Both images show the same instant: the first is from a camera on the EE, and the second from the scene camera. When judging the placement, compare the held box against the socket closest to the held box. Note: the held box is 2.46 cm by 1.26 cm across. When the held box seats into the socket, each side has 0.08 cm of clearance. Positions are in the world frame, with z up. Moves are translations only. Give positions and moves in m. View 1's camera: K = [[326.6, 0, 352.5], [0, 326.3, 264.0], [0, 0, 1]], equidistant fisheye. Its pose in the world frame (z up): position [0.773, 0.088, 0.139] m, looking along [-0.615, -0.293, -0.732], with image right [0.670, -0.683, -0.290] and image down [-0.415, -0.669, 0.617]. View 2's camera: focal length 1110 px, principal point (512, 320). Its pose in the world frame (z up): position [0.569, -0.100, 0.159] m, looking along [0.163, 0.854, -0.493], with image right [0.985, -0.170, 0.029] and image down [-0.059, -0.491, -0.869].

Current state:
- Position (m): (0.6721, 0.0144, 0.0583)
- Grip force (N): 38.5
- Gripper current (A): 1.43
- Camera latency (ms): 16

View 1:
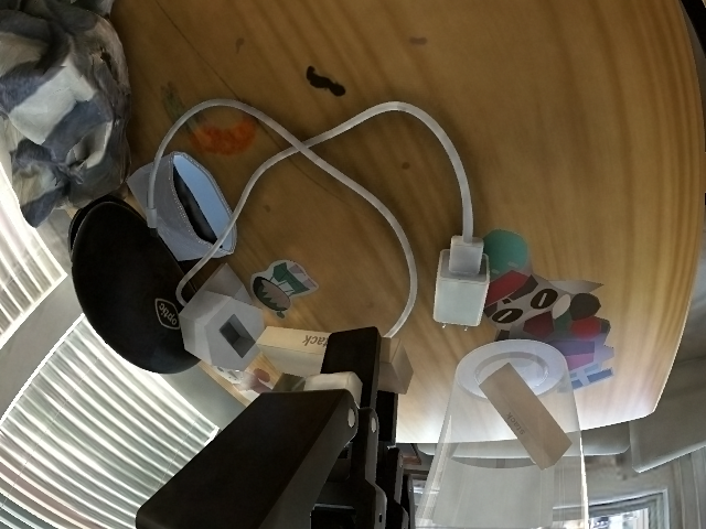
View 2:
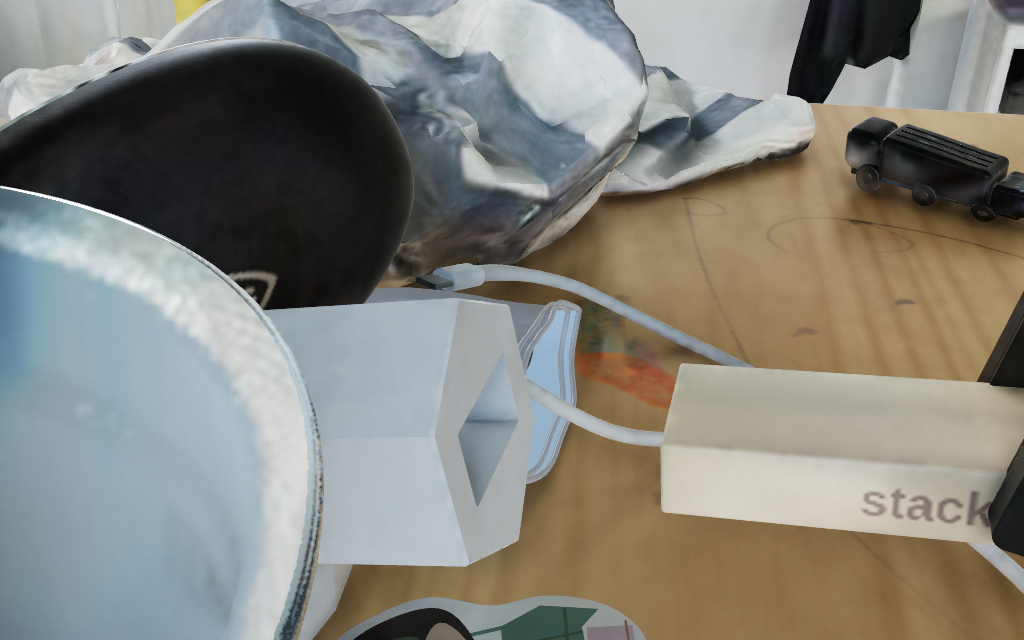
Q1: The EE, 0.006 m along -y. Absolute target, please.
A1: (0.6721, 0.0084, 0.0583)
